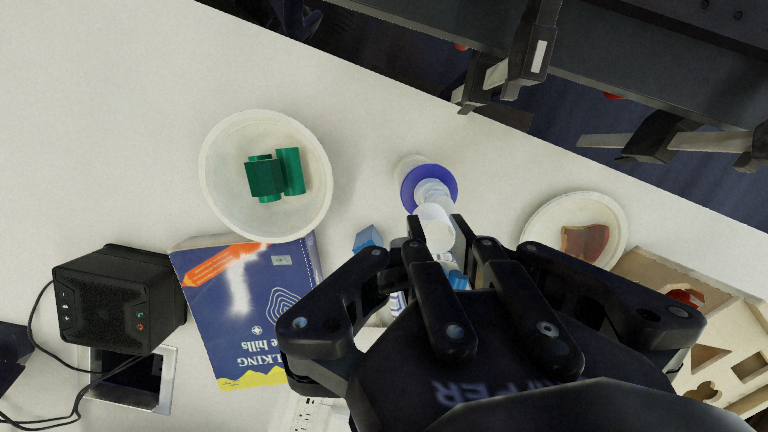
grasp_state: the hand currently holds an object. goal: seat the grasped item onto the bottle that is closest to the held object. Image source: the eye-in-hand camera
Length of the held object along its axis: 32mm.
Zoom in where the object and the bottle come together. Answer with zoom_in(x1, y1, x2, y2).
zoom_in(350, 170, 450, 270)
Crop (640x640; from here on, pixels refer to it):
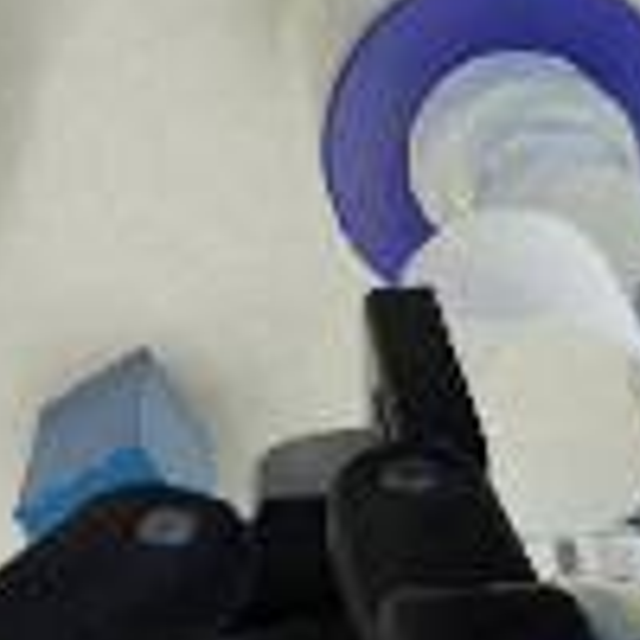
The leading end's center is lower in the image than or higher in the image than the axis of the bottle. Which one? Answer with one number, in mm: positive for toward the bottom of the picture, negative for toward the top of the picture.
8
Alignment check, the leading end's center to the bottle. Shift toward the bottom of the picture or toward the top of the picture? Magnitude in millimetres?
8 mm up
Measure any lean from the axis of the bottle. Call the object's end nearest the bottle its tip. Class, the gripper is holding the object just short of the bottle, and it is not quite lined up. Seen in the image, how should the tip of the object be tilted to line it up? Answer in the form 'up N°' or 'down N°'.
down 4°
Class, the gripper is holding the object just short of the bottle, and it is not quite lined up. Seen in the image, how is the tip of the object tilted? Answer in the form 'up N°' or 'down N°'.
up 4°
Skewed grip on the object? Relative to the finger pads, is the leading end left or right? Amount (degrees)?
0 degrees
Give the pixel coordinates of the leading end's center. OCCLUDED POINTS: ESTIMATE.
(504,315)
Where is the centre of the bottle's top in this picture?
(589,242)
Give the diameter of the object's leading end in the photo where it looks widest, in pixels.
228
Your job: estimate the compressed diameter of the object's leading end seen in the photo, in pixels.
207
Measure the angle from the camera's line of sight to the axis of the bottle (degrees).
19
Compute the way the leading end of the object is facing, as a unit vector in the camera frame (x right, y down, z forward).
[-0.02, -0.35, 0.94]
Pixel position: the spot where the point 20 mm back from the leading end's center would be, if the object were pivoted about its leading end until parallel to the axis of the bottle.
(537,376)
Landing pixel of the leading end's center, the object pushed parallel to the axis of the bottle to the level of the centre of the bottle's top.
(501,310)
